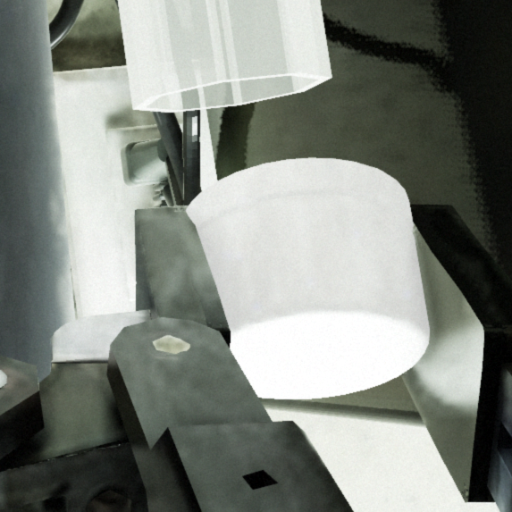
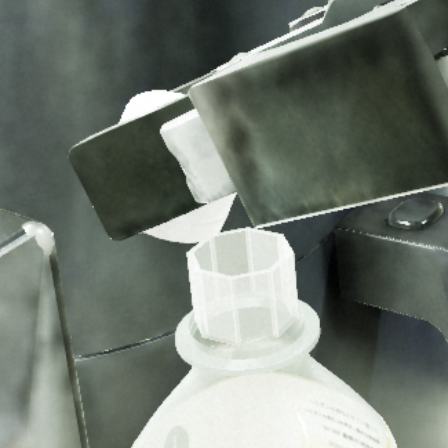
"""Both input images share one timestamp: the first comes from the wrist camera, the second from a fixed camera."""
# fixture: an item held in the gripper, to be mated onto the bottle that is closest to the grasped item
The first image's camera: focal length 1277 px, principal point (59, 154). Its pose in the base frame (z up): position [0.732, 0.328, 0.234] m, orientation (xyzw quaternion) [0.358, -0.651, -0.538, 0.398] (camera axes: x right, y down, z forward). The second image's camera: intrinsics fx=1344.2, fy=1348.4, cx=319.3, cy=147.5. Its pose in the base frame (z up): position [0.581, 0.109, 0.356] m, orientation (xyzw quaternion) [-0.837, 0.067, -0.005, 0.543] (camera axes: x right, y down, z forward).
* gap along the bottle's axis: 15 mm
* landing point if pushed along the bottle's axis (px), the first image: (276, 102)
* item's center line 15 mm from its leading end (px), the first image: (308, 322)
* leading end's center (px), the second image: (159, 201)
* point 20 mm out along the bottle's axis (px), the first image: (255, 259)
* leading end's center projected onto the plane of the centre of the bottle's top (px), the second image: (167, 263)
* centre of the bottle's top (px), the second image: (239, 252)
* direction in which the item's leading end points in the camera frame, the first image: [-0.02, -0.84, 0.54]
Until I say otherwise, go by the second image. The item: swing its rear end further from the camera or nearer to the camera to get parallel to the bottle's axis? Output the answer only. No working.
further
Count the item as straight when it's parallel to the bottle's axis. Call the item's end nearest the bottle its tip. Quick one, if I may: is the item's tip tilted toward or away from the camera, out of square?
Away
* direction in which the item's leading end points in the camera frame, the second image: [-0.40, 0.81, 0.42]
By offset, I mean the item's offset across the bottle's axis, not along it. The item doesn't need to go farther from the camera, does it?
Yes, it does.
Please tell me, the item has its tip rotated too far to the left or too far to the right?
Too far to the left.
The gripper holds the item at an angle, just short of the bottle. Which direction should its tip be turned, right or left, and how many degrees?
Right, 27 degrees
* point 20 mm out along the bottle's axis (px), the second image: (231, 170)
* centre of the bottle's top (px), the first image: (230, 94)
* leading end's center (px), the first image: (294, 217)
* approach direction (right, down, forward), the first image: [-0.13, -0.99, 0.10]
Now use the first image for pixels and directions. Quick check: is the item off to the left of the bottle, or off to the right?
It's off to the right.
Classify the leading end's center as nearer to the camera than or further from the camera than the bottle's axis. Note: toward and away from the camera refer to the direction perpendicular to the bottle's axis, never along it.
further
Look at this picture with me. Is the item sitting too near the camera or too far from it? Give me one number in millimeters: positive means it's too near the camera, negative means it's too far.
-15 mm
